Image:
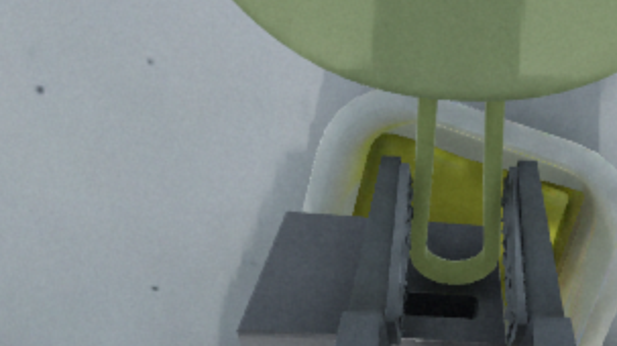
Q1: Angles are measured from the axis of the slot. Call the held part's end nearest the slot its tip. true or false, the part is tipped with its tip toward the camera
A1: true

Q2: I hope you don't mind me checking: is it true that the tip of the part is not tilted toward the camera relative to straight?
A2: No

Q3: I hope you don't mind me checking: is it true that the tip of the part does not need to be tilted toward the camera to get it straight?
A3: Yes

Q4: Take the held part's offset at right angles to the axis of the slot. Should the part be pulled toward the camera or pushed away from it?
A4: pulled

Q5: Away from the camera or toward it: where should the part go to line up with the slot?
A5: Toward it

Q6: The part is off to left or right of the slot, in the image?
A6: Right

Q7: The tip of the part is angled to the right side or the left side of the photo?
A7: It is angled to the right side.
